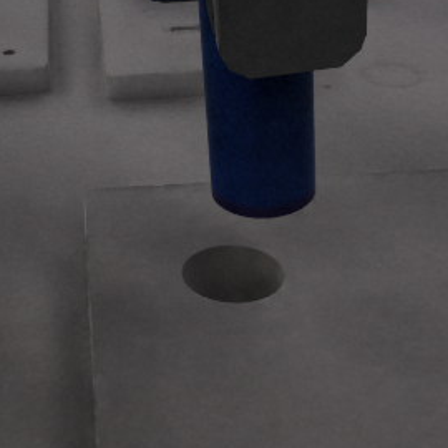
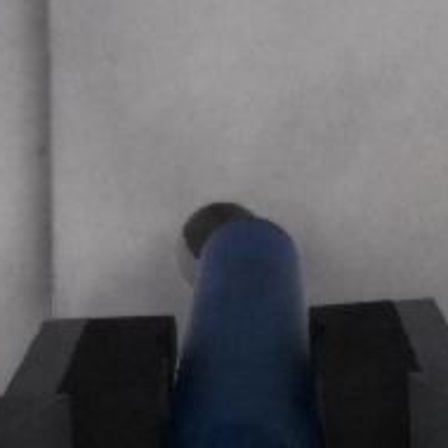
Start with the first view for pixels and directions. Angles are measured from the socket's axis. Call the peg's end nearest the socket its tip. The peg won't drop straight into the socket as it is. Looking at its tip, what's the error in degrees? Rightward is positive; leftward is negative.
+4°
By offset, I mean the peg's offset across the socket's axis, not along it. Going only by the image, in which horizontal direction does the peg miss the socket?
Rightward
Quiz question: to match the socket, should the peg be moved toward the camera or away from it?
Away from it
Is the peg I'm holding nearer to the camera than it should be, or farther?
It's nearer than it should be.
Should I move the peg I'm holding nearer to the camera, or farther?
I should move it farther.
